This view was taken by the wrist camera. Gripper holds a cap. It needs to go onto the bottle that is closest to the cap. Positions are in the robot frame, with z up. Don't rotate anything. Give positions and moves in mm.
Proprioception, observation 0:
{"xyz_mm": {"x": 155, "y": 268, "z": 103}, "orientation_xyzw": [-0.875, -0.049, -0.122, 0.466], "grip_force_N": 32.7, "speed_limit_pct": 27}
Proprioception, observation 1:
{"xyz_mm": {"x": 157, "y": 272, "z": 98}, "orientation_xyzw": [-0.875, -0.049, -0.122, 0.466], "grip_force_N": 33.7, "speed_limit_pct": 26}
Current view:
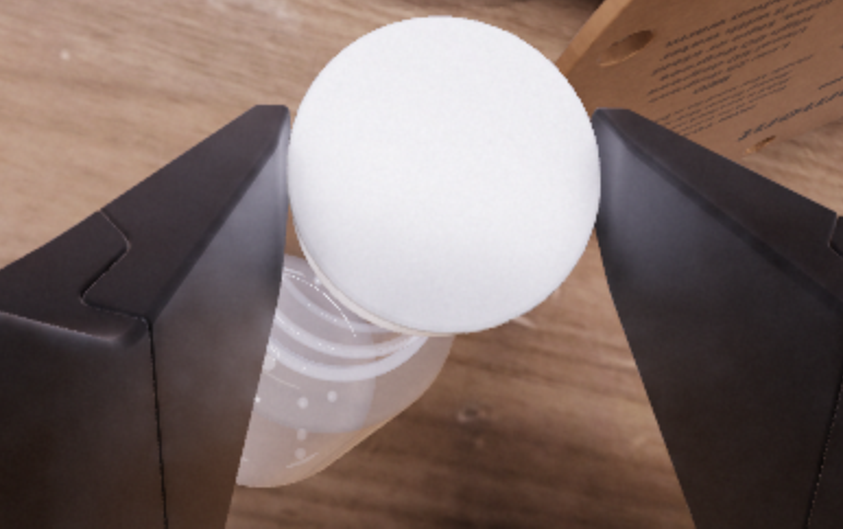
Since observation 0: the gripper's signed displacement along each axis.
{"x": 2, "y": 4, "z": -5}
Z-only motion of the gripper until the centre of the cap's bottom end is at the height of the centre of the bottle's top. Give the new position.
{"x": 157, "y": 272, "z": 89}
